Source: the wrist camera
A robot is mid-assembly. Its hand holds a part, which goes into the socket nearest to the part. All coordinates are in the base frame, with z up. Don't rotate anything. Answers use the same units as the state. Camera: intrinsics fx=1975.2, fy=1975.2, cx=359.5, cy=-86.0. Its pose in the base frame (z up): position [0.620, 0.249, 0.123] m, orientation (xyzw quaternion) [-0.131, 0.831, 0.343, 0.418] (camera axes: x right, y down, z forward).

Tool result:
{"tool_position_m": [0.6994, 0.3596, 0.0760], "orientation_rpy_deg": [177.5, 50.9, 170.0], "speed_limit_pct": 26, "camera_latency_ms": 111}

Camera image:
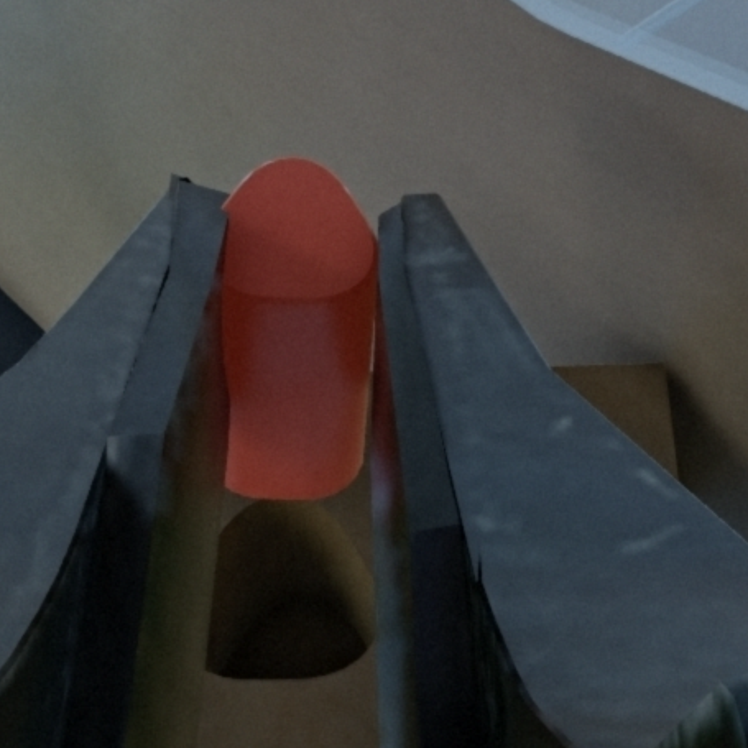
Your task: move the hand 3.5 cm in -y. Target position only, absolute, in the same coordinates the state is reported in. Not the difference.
[0.6994, 0.3246, 0.0760]
